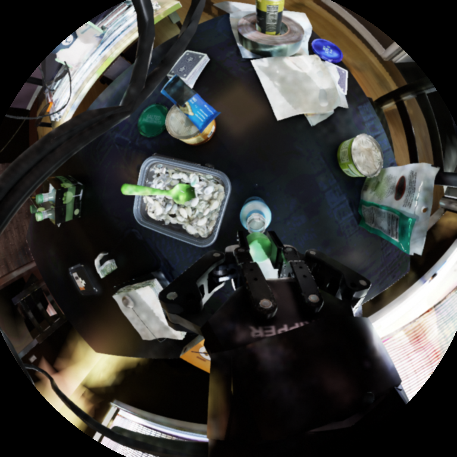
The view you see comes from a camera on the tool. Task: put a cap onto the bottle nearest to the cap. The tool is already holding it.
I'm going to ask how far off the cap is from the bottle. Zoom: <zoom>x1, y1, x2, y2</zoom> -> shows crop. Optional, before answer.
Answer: <zoom>190, 200, 290, 300</zoom>
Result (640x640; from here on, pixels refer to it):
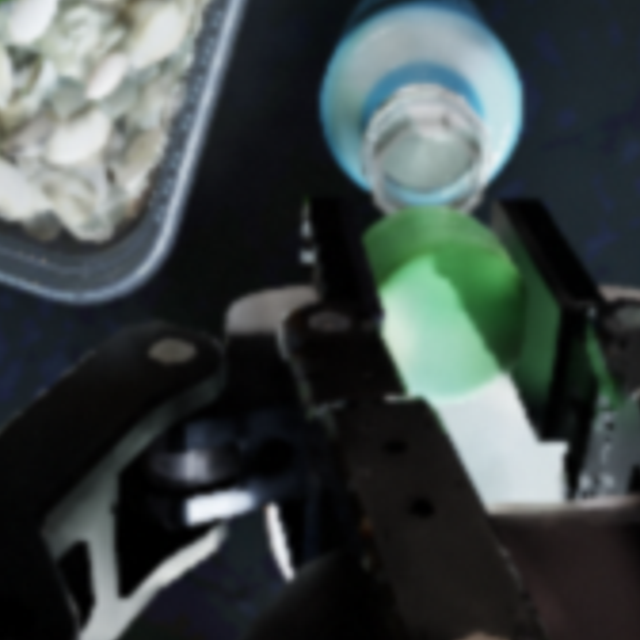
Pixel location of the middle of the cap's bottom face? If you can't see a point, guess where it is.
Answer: (424, 281)
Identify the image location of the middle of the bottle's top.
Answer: (427, 180)
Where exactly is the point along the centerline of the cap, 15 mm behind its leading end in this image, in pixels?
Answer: (442, 318)
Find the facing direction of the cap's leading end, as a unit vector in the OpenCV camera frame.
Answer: [-0.03, -0.27, 0.96]
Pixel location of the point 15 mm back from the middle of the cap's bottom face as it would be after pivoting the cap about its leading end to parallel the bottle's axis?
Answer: (425, 317)
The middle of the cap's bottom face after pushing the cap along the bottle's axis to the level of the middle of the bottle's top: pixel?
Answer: (421, 225)
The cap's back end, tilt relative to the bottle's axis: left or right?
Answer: Right
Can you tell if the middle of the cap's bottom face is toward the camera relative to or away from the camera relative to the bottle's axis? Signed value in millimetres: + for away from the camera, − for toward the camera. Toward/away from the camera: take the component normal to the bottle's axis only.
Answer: 8.3
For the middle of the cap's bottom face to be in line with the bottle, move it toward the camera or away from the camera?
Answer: Toward
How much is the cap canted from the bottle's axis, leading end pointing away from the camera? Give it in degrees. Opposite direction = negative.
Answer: -2
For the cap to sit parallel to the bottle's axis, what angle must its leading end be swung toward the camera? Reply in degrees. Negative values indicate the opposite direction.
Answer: -2
